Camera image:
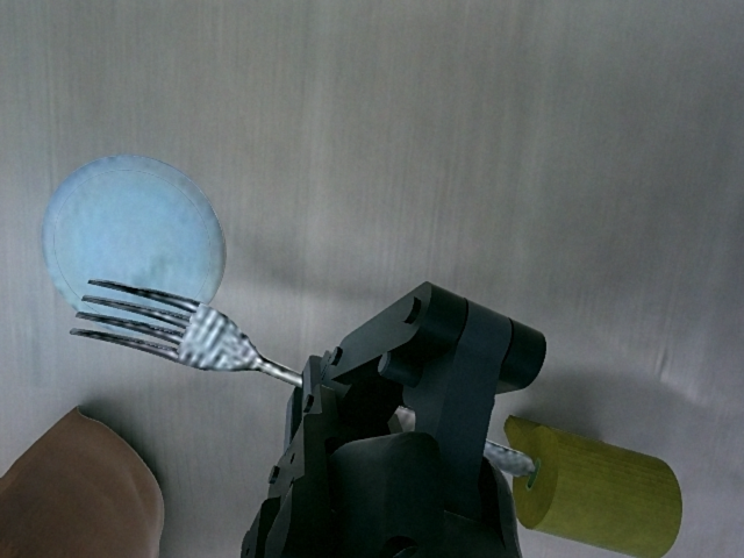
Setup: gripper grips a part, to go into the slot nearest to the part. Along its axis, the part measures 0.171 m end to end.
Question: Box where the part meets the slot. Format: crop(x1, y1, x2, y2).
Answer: crop(450, 410, 580, 540)
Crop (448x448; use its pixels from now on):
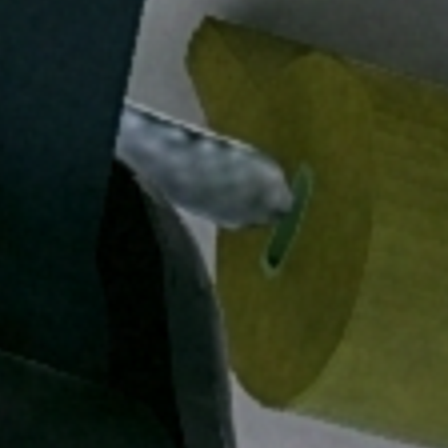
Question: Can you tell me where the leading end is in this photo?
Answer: [286, 207]
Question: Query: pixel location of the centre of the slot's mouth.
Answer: [288, 223]
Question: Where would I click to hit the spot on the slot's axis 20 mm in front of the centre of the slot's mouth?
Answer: [123, 177]
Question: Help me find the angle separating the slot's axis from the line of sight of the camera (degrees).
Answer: 65°
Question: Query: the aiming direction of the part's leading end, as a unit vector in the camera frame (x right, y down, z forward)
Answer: [0.90, 0.40, 0.18]
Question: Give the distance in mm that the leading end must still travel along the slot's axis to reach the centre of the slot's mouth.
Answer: 2.3 mm
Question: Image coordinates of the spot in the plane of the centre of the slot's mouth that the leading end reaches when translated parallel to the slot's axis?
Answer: [305, 212]
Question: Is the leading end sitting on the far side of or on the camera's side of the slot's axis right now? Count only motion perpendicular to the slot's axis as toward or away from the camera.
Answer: camera's side
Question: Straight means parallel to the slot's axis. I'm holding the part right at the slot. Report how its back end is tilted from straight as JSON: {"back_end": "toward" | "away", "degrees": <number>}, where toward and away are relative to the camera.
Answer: {"back_end": "toward", "degrees": 7}
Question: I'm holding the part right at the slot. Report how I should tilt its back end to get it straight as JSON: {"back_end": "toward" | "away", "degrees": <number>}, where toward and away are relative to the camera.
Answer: {"back_end": "away", "degrees": 7}
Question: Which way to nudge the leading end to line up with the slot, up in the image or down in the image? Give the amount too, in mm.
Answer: down, 1.6 mm
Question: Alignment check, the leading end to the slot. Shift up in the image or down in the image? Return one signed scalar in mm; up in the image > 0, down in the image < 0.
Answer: -1.6
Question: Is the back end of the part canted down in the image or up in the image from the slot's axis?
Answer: up
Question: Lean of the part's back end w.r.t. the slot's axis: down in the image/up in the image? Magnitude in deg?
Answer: up, 5°
